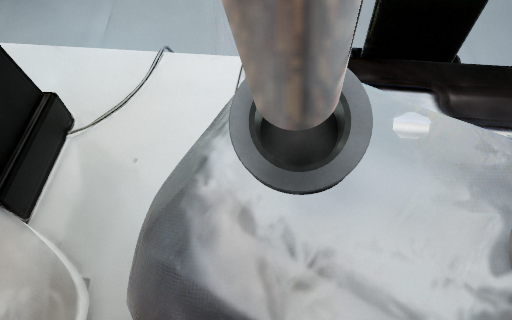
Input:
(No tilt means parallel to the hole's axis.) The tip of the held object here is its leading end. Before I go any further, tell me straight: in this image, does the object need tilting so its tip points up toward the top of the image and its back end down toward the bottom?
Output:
Yes

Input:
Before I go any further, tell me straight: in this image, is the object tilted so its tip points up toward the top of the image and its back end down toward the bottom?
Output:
No

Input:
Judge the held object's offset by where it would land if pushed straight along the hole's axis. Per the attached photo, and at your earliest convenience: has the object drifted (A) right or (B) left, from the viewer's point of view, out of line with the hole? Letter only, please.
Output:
B

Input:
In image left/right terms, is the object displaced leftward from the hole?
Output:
Yes

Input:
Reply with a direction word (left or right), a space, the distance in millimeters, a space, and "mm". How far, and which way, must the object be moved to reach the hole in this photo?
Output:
right 1.7 mm

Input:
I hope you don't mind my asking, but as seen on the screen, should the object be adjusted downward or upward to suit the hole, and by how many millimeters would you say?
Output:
Downward, 17.5 mm

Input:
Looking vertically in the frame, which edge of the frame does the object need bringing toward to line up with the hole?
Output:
The bottom edge
